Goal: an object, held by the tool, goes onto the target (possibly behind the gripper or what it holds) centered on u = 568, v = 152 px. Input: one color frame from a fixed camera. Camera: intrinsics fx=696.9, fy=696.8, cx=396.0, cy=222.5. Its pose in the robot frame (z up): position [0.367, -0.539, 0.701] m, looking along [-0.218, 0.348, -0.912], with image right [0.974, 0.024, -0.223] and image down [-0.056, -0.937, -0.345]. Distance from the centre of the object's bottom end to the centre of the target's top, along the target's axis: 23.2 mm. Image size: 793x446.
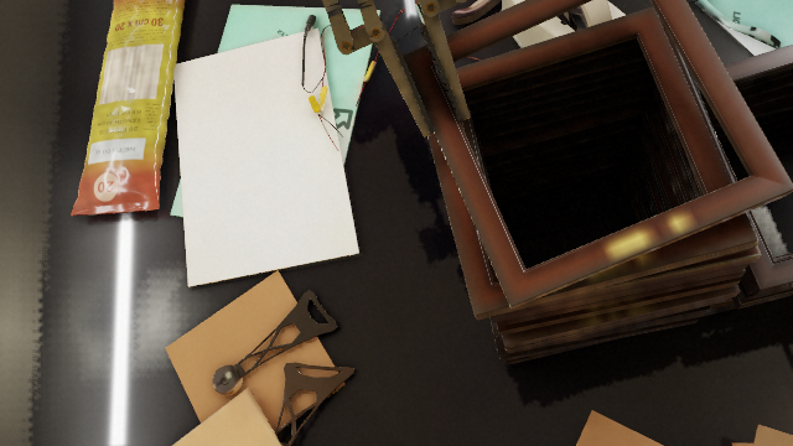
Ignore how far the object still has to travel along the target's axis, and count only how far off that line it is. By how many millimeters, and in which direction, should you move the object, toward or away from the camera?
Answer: 7.8 mm toward the camera

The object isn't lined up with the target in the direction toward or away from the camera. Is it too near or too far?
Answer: Too far

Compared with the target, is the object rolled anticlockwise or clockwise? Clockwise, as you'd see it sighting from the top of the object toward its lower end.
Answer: Anticlockwise

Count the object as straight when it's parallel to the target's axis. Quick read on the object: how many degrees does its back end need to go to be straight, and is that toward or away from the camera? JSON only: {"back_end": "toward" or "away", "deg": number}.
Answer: {"back_end": "away", "deg": 8}

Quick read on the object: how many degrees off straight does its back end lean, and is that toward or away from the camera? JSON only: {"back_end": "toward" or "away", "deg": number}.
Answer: {"back_end": "toward", "deg": 8}

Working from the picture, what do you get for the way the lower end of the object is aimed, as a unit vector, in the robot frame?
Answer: [-0.05, 0.14, -0.99]

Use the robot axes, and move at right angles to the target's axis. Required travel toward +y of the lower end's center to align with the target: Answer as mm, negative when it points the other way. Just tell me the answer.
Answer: -7.1

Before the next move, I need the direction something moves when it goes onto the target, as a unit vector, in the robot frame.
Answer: [0.00, 0.00, -1.00]

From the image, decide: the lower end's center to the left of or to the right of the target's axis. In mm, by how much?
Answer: Right, 8.5 mm

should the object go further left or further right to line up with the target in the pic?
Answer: further left
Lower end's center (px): [582, 125]
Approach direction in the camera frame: [0.22, 0.34, 0.91]
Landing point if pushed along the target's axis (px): [582, 142]
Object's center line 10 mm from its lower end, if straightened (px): [583, 118]
